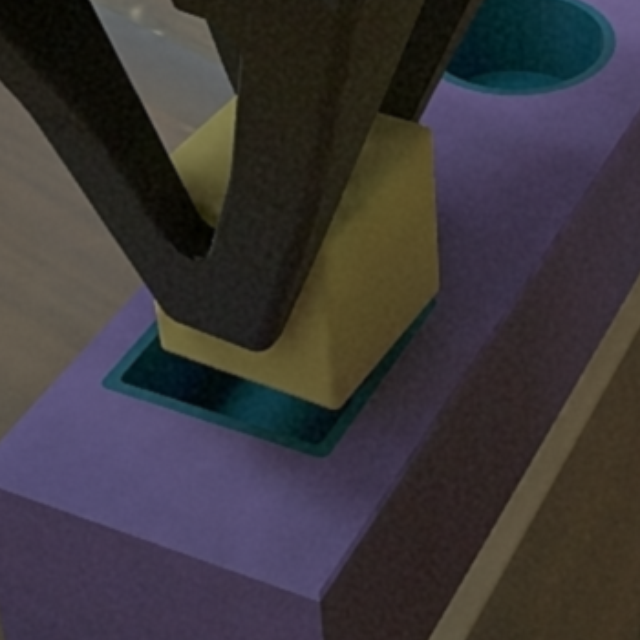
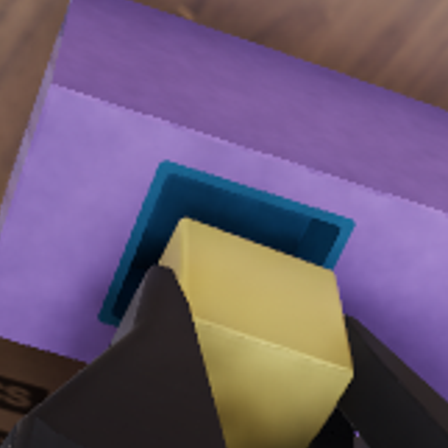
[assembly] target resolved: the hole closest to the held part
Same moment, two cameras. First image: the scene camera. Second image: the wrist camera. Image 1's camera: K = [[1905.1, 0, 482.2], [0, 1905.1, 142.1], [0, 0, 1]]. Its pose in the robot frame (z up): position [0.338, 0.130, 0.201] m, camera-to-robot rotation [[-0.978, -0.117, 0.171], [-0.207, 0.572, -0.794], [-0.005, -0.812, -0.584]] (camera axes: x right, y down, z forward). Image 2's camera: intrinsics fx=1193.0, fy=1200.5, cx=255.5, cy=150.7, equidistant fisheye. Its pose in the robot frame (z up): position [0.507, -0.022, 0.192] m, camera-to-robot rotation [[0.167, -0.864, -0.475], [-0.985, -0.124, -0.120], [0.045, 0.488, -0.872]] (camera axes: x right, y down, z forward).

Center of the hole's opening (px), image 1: [273, 341]
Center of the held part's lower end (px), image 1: [303, 320]
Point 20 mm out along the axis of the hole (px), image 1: [261, 216]
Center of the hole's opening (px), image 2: [223, 272]
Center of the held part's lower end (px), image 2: [225, 307]
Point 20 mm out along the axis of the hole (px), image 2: [226, 353]
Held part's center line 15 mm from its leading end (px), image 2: [229, 367]
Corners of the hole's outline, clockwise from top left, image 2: [168, 171], [342, 226], [273, 362], [109, 315]
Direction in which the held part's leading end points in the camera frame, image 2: [-0.06, -0.47, 0.88]
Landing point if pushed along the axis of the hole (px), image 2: [224, 293]
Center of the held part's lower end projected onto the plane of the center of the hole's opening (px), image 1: [304, 341]
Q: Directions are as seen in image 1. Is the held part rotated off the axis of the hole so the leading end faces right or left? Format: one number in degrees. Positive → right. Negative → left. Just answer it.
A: 1
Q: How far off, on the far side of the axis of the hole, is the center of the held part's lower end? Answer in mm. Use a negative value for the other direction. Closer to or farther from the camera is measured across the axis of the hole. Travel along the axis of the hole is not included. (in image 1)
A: -1
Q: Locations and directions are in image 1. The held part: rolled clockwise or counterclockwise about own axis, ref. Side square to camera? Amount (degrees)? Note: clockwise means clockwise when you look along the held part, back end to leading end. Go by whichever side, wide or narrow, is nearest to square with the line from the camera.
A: Clockwise, 36 degrees
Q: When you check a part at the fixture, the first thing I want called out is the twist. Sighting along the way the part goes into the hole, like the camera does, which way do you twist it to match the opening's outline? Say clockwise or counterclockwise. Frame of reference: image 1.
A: counterclockwise
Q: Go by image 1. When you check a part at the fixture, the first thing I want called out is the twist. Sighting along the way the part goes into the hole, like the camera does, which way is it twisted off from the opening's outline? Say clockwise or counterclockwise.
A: clockwise
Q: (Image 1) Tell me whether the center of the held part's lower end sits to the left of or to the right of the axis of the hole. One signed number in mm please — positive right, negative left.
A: 4
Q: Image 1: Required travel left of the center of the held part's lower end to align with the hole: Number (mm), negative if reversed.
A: 4
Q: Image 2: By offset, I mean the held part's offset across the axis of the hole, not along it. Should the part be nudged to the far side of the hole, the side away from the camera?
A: No
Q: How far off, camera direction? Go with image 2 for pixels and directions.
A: 4 mm too far from the camera.
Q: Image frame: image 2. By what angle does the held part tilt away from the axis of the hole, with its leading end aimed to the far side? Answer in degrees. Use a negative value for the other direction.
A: 1
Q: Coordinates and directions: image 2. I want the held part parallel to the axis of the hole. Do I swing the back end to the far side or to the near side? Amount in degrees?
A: Far side, 1 degree
